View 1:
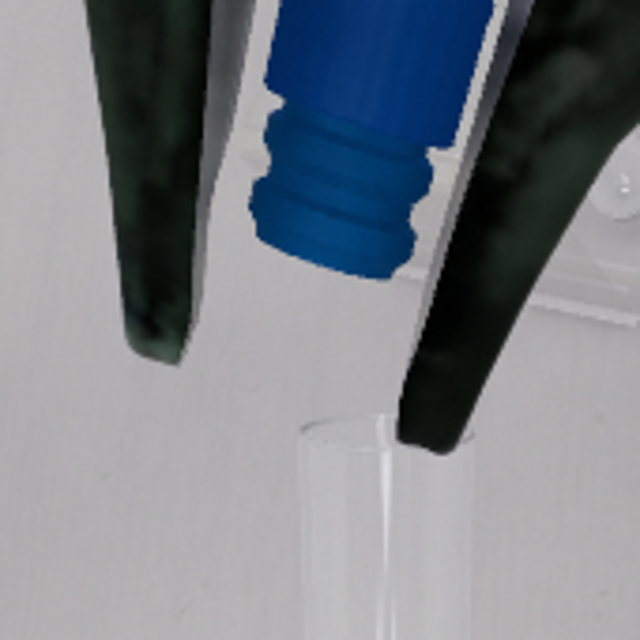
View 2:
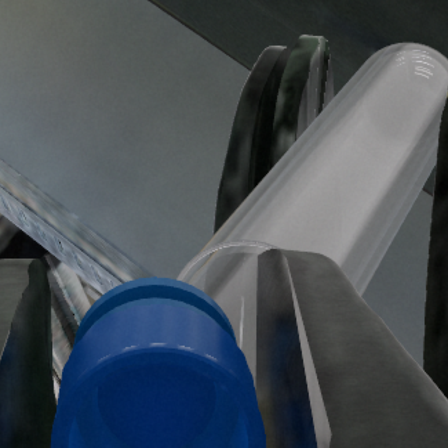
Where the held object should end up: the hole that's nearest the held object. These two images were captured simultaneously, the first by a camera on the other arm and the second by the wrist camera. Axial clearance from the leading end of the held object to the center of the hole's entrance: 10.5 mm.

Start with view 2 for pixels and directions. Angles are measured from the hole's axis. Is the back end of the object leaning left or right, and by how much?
Right, 16°

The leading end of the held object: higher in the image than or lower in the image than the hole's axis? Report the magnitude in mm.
1.4 mm higher

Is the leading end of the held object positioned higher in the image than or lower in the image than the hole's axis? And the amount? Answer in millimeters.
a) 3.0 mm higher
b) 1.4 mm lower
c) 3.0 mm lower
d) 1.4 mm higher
d

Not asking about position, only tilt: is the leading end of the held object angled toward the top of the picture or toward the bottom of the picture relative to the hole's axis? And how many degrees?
1° up

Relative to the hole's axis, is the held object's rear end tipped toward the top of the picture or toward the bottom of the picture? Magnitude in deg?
1° down
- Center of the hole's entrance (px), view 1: x=385, y=430
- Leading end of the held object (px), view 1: x=324, y=256
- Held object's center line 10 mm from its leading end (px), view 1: x=365, y=88
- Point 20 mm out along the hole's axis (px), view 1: x=383, y=91
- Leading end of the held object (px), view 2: x=155, y=347
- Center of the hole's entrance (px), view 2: x=249, y=322
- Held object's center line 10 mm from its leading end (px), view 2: x=156, y=406
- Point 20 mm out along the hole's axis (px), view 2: x=176, y=426
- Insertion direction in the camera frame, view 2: [0.30, -0.16, 0.94]
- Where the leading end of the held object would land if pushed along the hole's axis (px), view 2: x=194, y=298
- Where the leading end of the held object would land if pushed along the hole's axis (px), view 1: x=328, y=425
